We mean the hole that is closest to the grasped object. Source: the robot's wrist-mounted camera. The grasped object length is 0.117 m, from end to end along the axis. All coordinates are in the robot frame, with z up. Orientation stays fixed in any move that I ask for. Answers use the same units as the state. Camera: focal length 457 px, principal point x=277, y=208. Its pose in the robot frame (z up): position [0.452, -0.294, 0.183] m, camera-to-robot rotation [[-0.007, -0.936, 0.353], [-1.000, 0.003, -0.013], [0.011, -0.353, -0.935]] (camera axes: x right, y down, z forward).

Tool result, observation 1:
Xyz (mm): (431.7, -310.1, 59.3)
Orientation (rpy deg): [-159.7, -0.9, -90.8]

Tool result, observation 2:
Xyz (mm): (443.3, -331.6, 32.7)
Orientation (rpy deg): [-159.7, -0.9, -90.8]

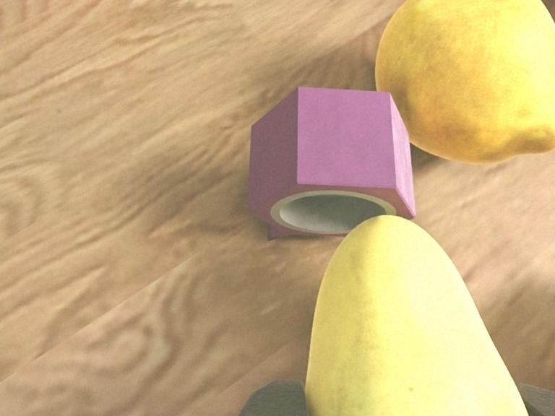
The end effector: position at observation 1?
(431.7, -310.1, 59.3)
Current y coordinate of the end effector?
-331.6 mm
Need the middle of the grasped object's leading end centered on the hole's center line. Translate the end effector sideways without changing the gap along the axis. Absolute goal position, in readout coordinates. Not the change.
(443.9, -314.8, 27.7)
